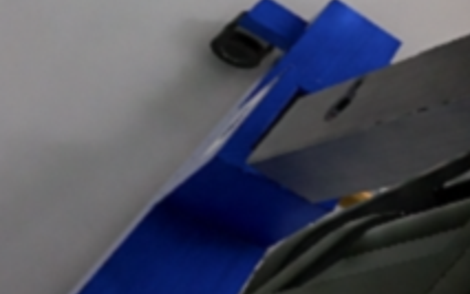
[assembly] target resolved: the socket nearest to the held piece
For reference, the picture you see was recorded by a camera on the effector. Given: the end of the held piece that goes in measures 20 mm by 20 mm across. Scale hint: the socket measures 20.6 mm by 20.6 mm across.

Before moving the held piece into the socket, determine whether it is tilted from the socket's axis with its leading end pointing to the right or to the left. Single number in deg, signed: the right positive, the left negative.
-8
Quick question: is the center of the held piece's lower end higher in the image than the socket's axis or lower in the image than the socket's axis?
Lower
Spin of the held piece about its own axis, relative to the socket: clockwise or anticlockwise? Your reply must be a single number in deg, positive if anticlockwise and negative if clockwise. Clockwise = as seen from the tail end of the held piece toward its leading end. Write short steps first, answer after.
Across its leading end, its midline runs from (272, 128) to (338, 170)
Matched to the socket, that would run from (271, 129) to (339, 169)
So it's rolled about 1° clockwise
So: -1
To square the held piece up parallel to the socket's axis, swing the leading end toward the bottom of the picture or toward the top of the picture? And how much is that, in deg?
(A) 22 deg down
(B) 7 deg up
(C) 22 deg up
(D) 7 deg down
D
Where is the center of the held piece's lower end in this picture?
(306, 150)
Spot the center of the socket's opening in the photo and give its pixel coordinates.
(311, 136)
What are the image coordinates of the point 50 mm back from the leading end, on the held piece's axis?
(429, 114)
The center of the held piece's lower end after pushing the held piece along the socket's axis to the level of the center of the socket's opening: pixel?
(283, 166)
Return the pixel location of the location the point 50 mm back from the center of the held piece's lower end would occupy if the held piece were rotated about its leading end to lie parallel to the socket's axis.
(414, 74)
